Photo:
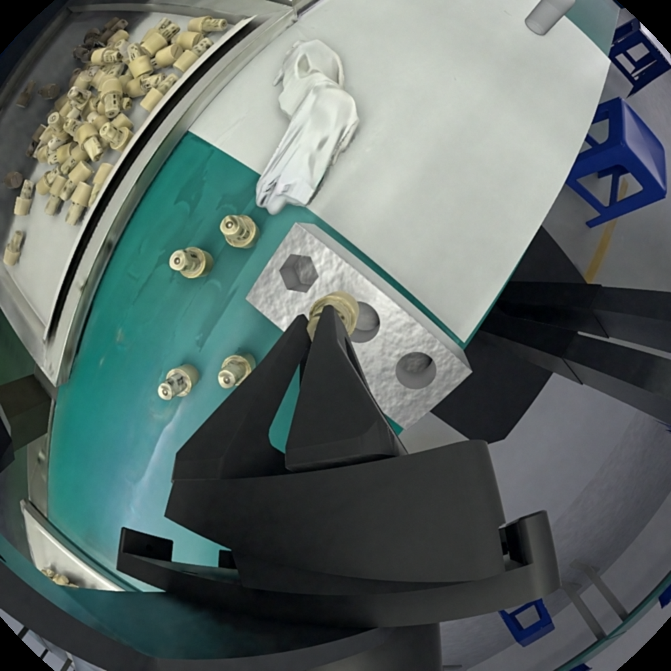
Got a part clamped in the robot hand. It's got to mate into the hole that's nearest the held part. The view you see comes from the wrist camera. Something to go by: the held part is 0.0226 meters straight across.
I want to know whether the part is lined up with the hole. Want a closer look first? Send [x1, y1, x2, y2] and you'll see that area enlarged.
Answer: [280, 250, 400, 370]
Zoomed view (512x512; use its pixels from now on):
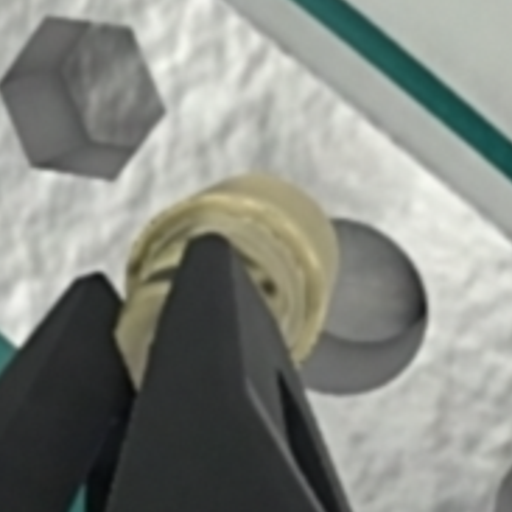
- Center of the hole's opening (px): [335, 308]
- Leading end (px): [258, 252]
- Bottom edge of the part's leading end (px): [258, 330]
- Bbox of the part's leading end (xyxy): [180, 173, 339, 329]
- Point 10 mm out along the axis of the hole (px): [322, 330]
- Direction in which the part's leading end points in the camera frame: [0.22, -0.33, 0.92]
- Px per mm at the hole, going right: 7.6
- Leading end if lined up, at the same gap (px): [322, 330]
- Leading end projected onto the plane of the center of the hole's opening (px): [275, 234]

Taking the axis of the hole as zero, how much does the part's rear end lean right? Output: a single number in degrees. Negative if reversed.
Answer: 1

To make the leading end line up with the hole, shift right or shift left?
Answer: Right

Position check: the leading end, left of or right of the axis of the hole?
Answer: Left

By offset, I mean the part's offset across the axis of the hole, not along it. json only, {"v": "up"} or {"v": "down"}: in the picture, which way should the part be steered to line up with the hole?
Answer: {"v": "down"}

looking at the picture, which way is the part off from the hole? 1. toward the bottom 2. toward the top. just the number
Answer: 2
